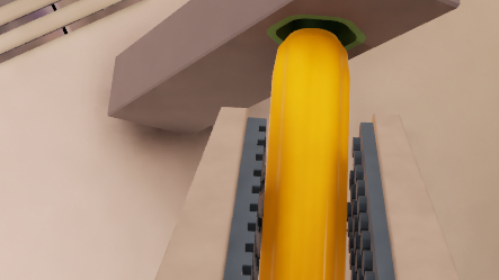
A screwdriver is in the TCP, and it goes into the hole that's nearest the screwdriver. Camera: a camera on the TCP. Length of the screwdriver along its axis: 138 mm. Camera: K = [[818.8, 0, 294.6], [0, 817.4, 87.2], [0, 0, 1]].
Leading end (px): x=313, y=37
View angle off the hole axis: 66°
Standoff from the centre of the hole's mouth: 0.4 mm
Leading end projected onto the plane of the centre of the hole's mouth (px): x=313, y=35
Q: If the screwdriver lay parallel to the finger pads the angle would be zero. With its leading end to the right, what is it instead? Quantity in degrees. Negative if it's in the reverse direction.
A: 1
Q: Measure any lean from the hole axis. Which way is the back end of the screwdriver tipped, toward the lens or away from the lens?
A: Toward the lens
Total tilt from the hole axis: 4°
